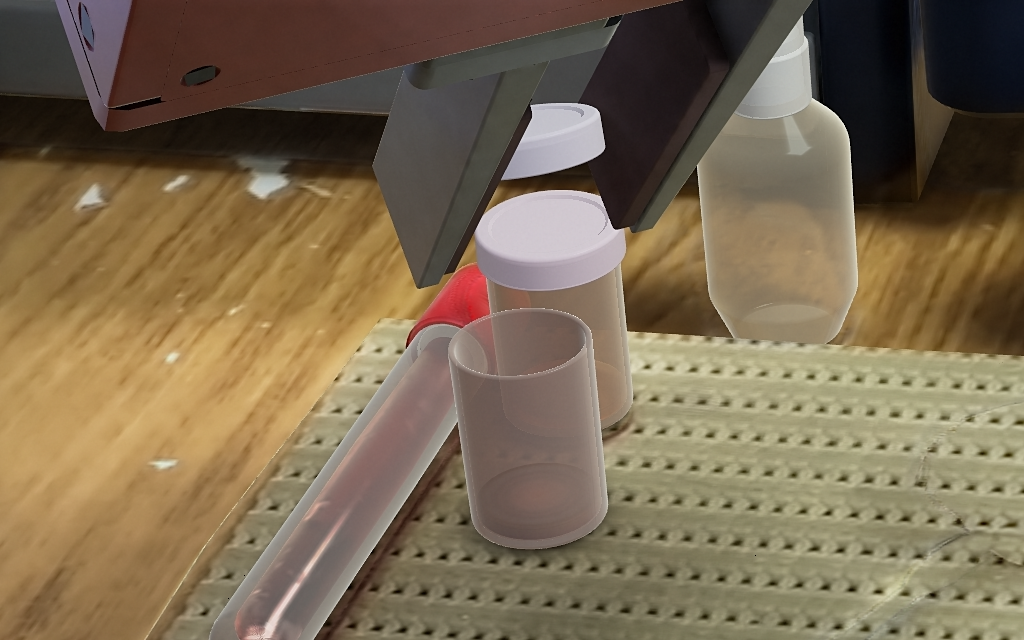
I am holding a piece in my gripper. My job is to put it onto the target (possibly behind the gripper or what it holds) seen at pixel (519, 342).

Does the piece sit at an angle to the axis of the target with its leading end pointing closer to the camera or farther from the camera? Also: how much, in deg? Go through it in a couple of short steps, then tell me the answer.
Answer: If it were straight, the piece would be seen about 64° from end-on
It's seen about 78° from end-on
Its back end leans 78 - 64 = 14° farther from the camera, so its leading end points closer to the camera
Answer: Closer, 14°
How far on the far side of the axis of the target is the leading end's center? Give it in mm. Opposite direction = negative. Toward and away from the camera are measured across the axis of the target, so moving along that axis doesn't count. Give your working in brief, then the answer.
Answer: Leading end at (524, 159), target at (519, 342)
Gap along the axis ≈ 27.7 mm
Pushed straight on, it lands at (544, 327)
Its miss has a component of 11.3 px farther from the camera
Scale that way ≈ 3.25 px/mm
Offset = 11.3 / 3.25 = 3.5 mm
Answer: 3.5
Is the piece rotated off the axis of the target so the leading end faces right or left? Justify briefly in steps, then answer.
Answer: Leading end at (524, 159)
10 mm back along its center line: (514, 92)
If it were straight, that would be at (517, 97)
The difference has a component of 2.7 px left
At about 6.99 px/mm, that's 2.7 / 6.99 = 0.4 mm
Its back end leans asin(0.4 / 10) = 2° that way, so its leading end points right
Answer: Right
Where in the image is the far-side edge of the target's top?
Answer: (516, 307)
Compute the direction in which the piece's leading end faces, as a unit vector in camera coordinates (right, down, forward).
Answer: [0.15, 0.95, 0.26]
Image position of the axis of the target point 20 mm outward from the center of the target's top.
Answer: (505, 221)
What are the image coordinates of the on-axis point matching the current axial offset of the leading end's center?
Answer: (499, 173)
